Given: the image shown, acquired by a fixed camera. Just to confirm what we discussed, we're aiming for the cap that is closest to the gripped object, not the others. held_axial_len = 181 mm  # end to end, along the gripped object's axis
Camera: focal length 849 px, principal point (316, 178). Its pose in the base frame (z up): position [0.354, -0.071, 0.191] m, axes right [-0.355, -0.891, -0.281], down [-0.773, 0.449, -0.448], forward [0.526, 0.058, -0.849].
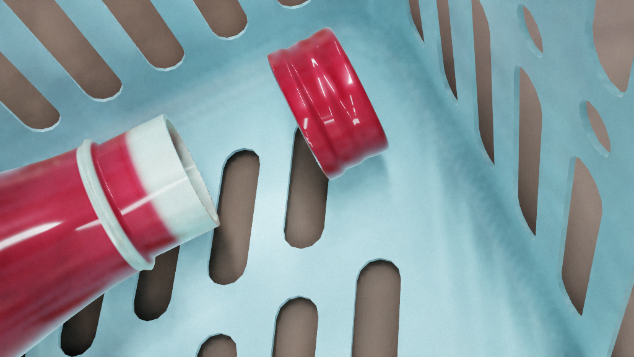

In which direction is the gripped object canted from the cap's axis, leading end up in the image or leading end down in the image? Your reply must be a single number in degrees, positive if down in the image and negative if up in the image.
1

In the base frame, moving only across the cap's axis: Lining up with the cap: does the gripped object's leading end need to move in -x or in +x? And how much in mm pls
+x, 1.3 mm

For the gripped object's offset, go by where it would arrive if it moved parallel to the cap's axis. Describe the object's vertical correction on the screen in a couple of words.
Move it down

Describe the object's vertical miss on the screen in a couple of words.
Too far up

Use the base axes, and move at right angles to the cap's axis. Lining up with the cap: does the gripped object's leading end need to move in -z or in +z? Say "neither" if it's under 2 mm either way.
-z

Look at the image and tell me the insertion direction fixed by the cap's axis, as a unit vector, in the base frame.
[0.00, -1.00, 0.00]

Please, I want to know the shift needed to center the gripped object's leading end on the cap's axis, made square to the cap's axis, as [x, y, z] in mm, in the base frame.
[1.3, 0.0, -2.8]

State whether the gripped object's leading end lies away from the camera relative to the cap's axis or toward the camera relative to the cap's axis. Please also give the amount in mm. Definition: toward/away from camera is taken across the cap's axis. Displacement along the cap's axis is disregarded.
Can't tell exactly from this view: somewhere between 18.0 mm toward and 4.0 mm away. A closer look or another angle would help.

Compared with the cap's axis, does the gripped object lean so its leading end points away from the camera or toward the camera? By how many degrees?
away, 5°

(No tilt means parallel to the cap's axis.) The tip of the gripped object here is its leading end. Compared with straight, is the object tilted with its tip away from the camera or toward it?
It's tilted with its tip away from the camera.
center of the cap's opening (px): (298, 118)
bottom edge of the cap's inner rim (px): (326, 175)
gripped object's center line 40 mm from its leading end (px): (34, 245)
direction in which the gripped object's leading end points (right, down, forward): [0.90, -0.43, 0.02]
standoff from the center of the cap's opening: 27.0 mm
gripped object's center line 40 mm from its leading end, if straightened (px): (40, 247)
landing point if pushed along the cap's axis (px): (296, 116)
